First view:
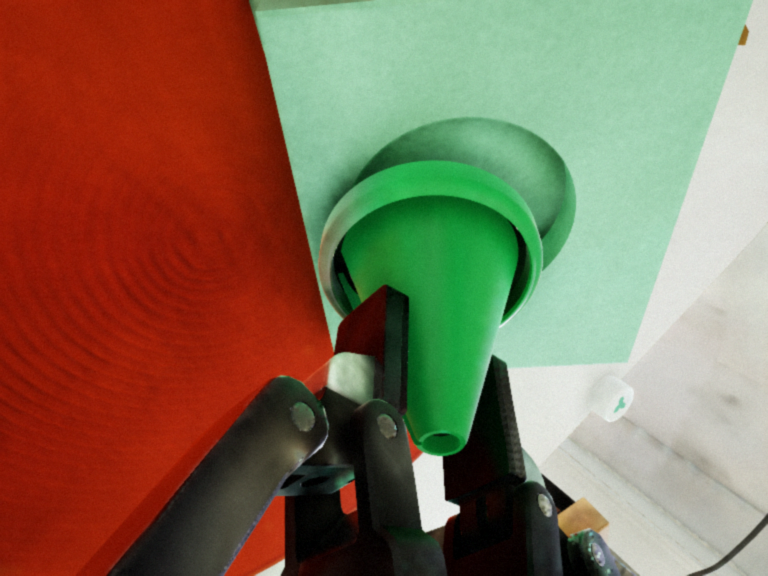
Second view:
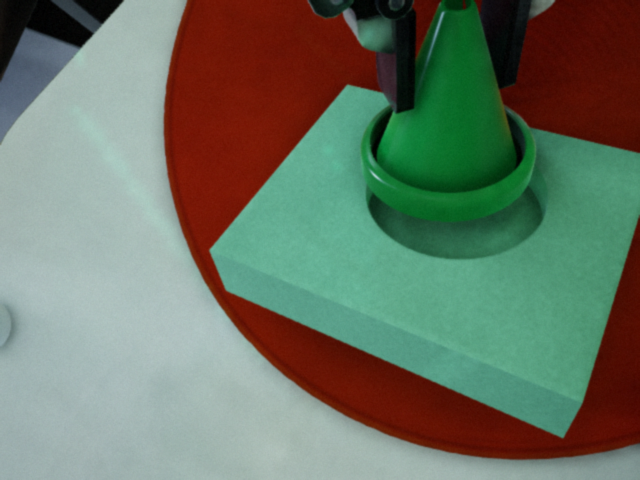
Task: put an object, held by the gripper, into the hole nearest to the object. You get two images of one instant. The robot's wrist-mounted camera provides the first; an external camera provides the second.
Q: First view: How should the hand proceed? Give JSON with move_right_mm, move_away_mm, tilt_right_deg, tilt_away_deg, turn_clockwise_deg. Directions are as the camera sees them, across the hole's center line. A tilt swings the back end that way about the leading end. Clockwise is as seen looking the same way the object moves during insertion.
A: {"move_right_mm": 11.0, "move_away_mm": -7.7, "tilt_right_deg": 0, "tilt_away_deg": 1, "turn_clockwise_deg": 0}
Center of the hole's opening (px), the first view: (459, 224)
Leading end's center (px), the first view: (428, 255)
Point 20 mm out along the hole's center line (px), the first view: (465, 265)
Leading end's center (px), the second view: (444, 160)
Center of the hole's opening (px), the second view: (454, 189)
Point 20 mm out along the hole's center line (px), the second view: (457, 152)
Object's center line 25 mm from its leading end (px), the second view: (448, 112)
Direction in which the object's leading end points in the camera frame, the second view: [0.10, 0.64, 0.76]
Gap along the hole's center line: 4.3 mm
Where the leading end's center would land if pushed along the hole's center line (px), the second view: (444, 168)
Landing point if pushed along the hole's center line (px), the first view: (427, 247)
